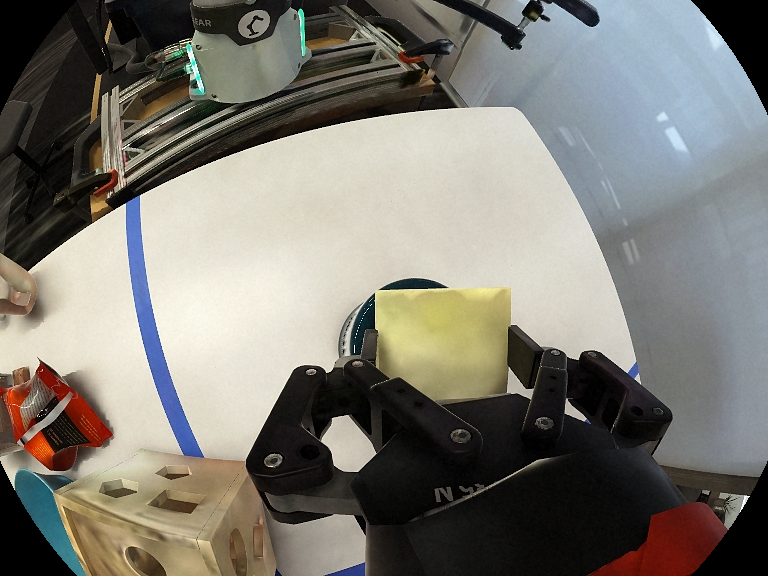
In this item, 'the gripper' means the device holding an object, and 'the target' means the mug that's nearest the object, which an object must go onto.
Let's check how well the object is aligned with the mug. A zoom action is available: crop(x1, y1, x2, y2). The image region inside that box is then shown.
crop(310, 250, 560, 500)
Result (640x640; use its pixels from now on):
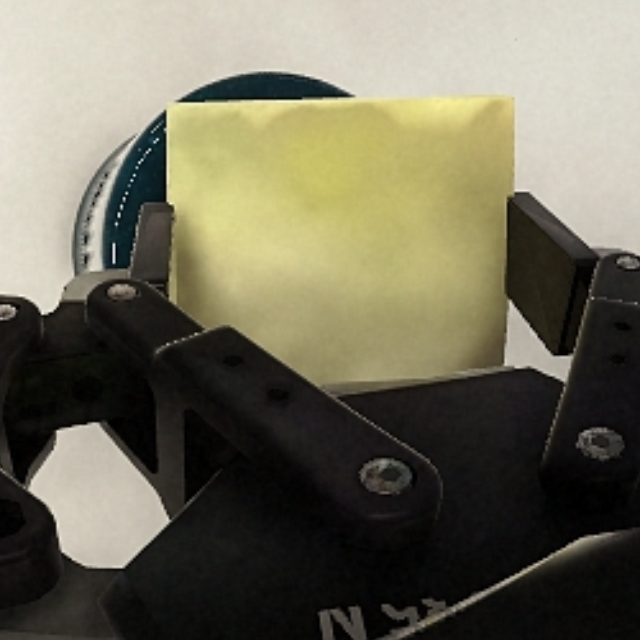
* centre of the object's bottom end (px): [335, 268]
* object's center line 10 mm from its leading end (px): [343, 277]
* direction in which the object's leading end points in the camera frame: [0.03, 0.02, 1.00]
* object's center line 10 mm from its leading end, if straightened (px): [353, 268]
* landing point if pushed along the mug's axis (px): [293, 267]
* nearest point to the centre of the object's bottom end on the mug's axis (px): [326, 241]

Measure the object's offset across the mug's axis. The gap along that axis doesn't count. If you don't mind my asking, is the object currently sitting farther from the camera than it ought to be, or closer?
farther

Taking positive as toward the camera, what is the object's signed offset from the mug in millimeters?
-2.2 mm

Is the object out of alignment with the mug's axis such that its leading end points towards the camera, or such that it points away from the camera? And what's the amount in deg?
away, 13°

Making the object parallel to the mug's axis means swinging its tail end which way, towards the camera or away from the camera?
away
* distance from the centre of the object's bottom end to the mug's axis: 6.5 mm
